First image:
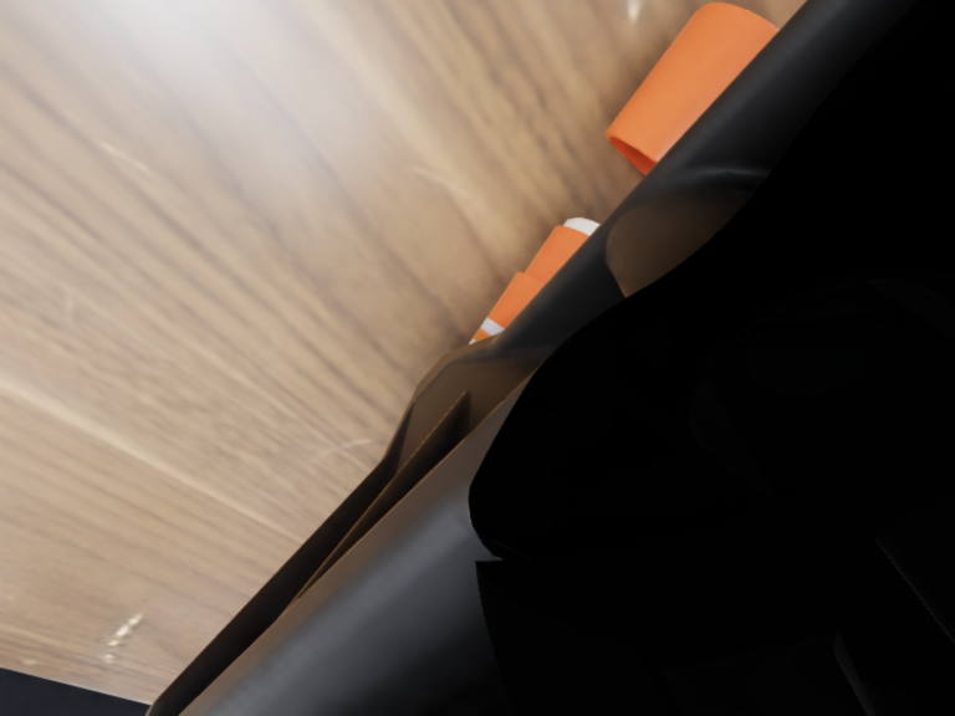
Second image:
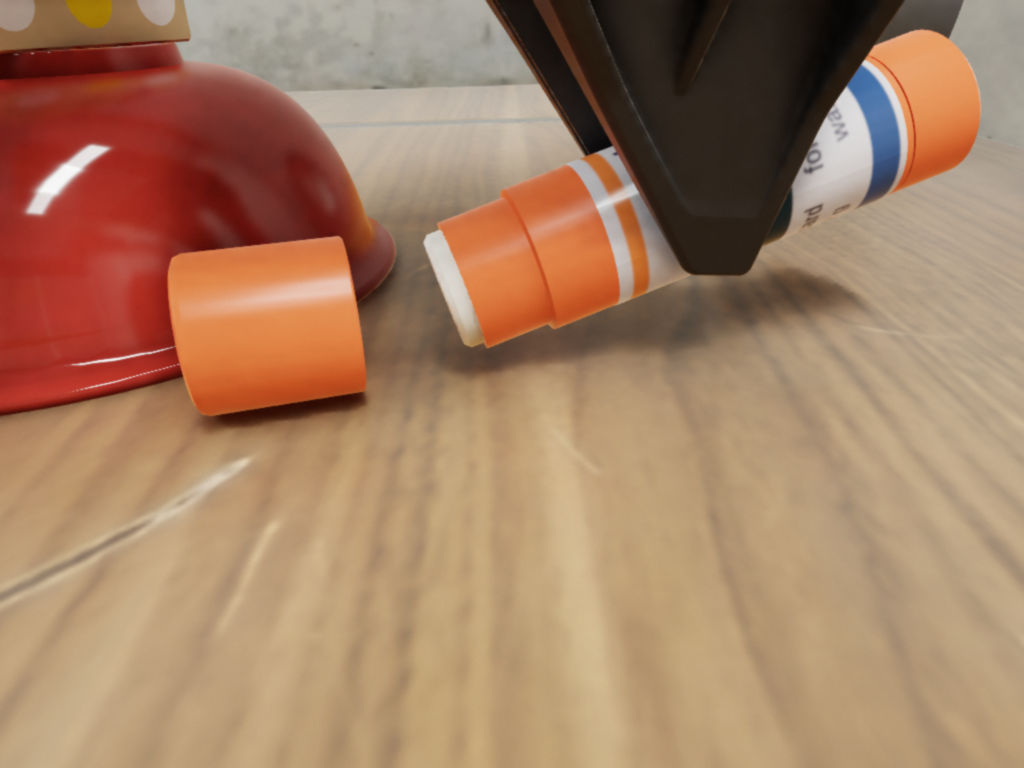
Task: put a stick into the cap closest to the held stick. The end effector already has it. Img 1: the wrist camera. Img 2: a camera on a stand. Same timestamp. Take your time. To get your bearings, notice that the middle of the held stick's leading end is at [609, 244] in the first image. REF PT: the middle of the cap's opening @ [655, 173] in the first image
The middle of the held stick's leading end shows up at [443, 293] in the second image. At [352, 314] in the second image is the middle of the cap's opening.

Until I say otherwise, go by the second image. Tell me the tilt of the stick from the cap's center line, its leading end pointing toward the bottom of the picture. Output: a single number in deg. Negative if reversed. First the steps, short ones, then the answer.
Leading end at [443, 293]
50 mm back along its center line: [704, 191]
If it were straight, that would be at [696, 260]
The difference has a component of 65.4 px toward the top of the picture
At about 5.46 px/mm, that's 65.4 / 5.46 = 12.0 mm
Its back end leans asin(12.0 / 50) = 14° that way, so its leading end points toward the bottom of the picture
=> 14

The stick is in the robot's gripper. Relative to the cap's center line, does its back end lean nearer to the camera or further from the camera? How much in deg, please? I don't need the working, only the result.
Nearer, 10°

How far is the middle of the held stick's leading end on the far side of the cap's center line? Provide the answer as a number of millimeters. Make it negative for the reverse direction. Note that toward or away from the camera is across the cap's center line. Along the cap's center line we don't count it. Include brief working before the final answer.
The second image: leading end at [443, 293], cap at [352, 314]
The first image: leading end at [609, 244], cap at [655, 173]
Let g be the gap along the axis, d the offset away from the second image's camera, and s the offset downward in the second image
s ≈ -1.4 mm
In the second image it looks 16.0 mm out along the axis: 1.0 g - 0.06 d = 16.0
In the first image it looks 1.9 mm across the axis (right is positive): 0.62 d - 0.79 s = 1.9
Solving: g = 16.1 mm, d = 1.3 mm
=> 1.3
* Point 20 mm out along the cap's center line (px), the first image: [590, 253]
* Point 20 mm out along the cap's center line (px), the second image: [468, 299]
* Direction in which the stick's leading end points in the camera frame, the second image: [-0.93, 0.37, -0.06]
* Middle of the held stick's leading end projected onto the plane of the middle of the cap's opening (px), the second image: [350, 306]
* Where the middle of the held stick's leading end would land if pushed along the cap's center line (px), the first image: [662, 178]

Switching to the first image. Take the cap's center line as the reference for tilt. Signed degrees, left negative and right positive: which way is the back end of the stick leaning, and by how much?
+5°

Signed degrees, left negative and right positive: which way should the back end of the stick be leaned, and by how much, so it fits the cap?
-5°
